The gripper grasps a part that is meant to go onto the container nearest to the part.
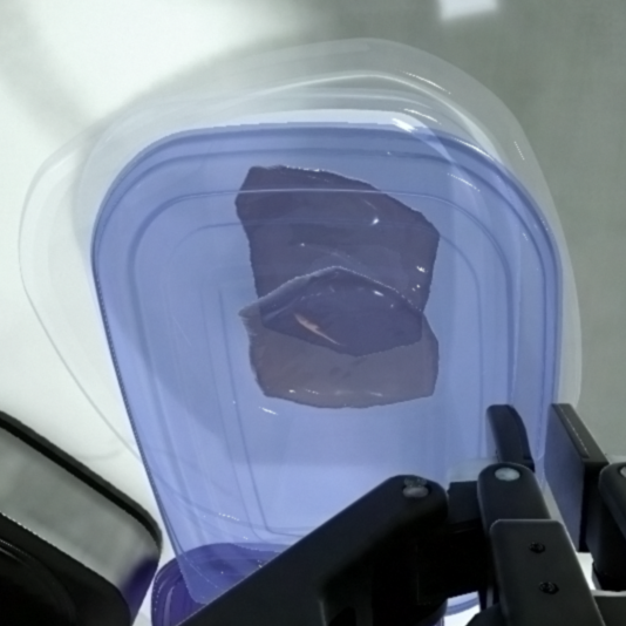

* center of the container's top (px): [312, 380]
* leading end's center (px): [335, 423]
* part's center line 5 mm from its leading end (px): [331, 434]
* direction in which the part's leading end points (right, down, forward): [0.08, -0.51, 0.86]
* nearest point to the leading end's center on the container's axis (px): [308, 397]
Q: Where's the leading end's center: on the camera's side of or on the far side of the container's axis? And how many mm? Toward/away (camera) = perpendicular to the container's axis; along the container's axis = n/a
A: far side, 7.1 mm
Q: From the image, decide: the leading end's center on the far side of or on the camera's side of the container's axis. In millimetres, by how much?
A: far side, 7.1 mm
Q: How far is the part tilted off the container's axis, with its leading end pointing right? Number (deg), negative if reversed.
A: 4
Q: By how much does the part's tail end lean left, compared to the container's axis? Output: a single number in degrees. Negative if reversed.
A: 4
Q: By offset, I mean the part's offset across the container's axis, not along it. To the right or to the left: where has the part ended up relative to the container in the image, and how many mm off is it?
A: To the right, 8.9 mm
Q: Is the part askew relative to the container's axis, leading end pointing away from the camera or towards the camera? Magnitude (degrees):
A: away, 1°
